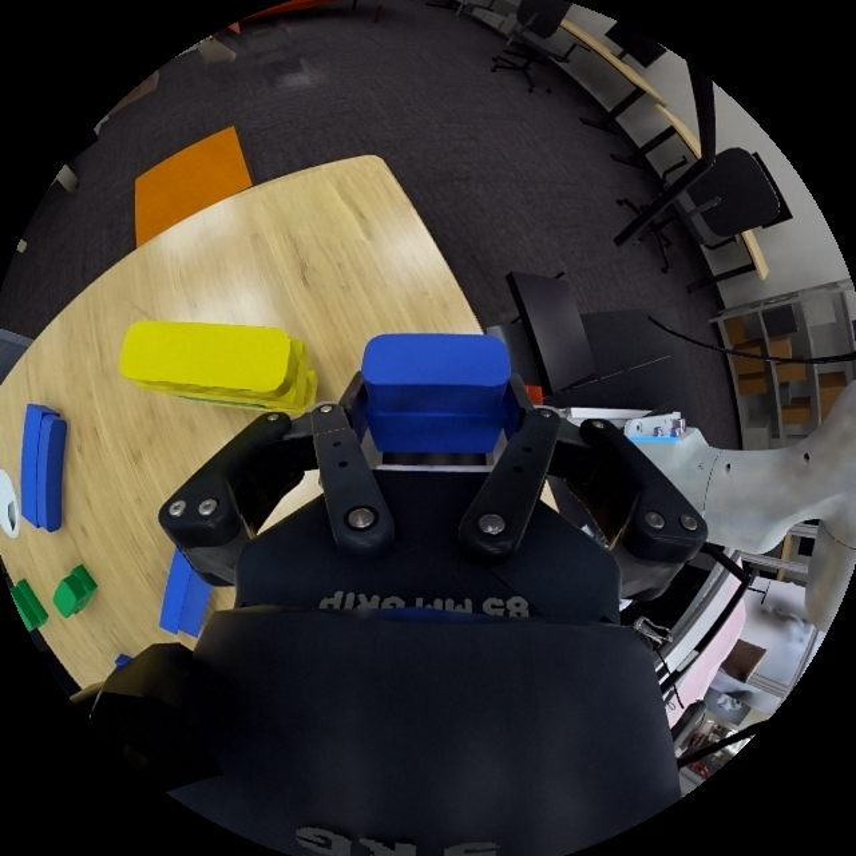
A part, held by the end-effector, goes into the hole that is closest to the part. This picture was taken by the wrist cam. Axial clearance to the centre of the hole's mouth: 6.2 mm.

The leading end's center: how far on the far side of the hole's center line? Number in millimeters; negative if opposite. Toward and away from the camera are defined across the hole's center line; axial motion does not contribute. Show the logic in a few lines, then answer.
Leading end at (435, 427), hole at (435, 438)
Gap along the axis ≈ 6.2 mm
Pushed straight in, it lands at (435, 432)
Its miss has a component of 5.4 px farther from the camera
Scale that way ≈ 1.5 px/mm
Offset = 5.4 / 1.5 = 3.6 mm
Answer: 3.6

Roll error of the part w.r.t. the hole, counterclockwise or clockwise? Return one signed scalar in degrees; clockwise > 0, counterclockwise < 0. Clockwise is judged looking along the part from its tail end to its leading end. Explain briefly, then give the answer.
Across its leading end, its midline runs from (379, 426) to (491, 427)
Matched to the hole, that would run from (379, 426) to (491, 427)
So it's rolled about 0°
Answer: 0

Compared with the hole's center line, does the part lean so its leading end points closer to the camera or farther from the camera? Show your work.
Leading end at (435, 427)
50 mm back along its center line: (435, 369)
If it were straight, that would be at (437, 364)
The difference has a component of 5.0 px closer to the camera
At about 1.69 px/mm, that's 5.0 / 1.69 = 3.0 mm
Its tail end leans asin(3.0 / 50) = 3° that way, so its leading end points farther from the camera
Answer: farther
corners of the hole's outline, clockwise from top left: (380, 413), (489, 414), (494, 465), (374, 464)
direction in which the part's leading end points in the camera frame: [0.02, 0.48, 0.88]
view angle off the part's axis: 29°
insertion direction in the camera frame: [0.00, 0.53, 0.85]
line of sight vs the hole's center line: 30°
